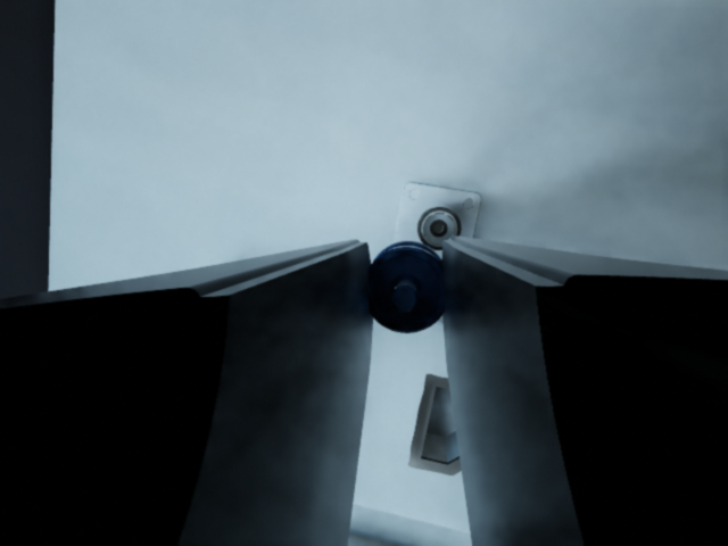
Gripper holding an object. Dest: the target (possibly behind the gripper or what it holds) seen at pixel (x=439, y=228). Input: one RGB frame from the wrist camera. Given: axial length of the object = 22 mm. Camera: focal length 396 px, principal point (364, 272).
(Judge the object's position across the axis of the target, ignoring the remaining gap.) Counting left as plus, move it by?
-5.7 mm
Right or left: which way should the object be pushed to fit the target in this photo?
It should be pushed to the right.
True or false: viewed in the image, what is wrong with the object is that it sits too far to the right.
False
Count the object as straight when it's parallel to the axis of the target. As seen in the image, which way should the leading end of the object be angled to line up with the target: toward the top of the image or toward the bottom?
top
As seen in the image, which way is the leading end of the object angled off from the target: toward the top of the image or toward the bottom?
bottom
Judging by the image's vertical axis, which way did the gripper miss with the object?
Down
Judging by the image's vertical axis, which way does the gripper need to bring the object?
Up
